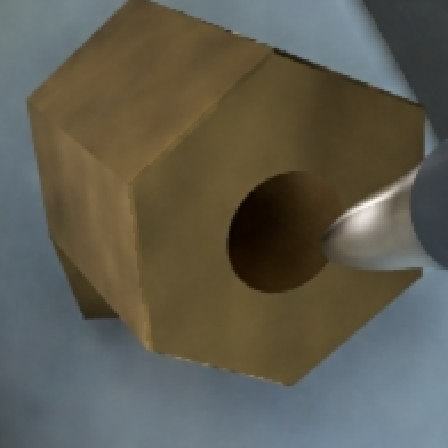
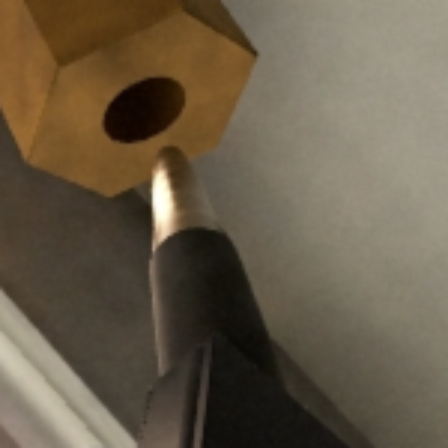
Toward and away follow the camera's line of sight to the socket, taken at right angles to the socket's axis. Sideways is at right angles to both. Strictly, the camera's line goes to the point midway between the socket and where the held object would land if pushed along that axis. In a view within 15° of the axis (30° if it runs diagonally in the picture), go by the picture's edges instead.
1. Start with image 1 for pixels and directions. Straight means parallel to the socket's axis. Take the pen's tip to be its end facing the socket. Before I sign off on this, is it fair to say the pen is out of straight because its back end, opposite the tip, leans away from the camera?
No

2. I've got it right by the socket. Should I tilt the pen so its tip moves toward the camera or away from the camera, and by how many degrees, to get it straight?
Tip toward the camera, 17.8°

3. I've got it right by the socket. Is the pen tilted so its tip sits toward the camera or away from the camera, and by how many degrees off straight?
Tip away from the camera, 17.8°

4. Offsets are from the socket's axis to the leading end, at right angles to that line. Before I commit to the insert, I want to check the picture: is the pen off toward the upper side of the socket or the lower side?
It's off toward the upper side in the picture.

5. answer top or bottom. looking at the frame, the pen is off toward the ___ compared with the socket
top

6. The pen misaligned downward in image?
No

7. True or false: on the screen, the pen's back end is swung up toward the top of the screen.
True

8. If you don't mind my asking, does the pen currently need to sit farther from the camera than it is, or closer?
farther

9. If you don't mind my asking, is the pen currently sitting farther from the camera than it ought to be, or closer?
closer
